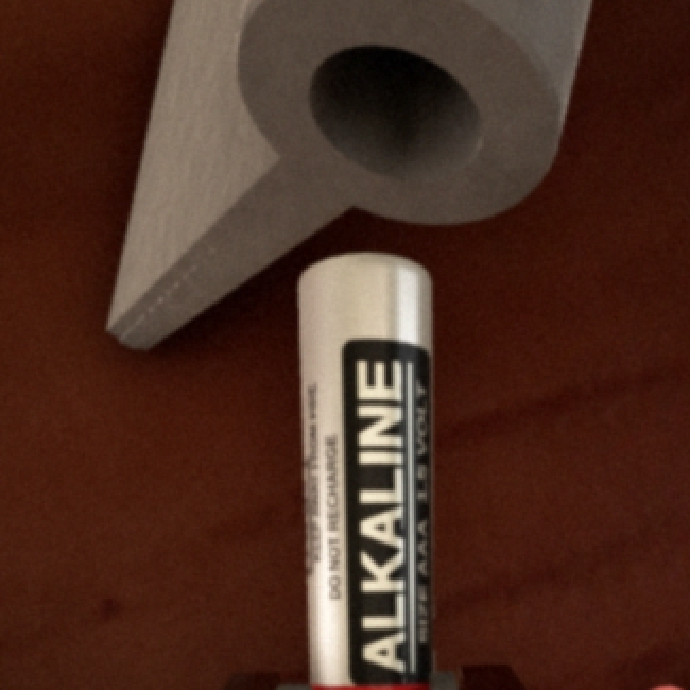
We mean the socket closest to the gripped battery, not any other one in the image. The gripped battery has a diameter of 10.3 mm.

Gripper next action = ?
Swing the gripped battery's back end 15 degrees left and 5 degrees closer to the camera, pivoting on its leading end. Move the gripped battery 3 mm closer to the camera. Then push it straight in.
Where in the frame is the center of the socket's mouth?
x=395, y=120
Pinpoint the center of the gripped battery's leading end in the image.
x=364, y=278
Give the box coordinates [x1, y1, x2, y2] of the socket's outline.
[309, 45, 482, 182]
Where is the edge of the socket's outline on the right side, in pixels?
x=480, y=148
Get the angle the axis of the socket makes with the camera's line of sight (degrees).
56
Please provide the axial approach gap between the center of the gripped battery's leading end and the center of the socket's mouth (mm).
10
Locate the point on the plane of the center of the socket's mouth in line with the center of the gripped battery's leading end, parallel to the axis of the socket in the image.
x=394, y=144
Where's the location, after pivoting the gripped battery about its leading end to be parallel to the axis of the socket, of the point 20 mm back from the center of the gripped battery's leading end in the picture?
x=308, y=534
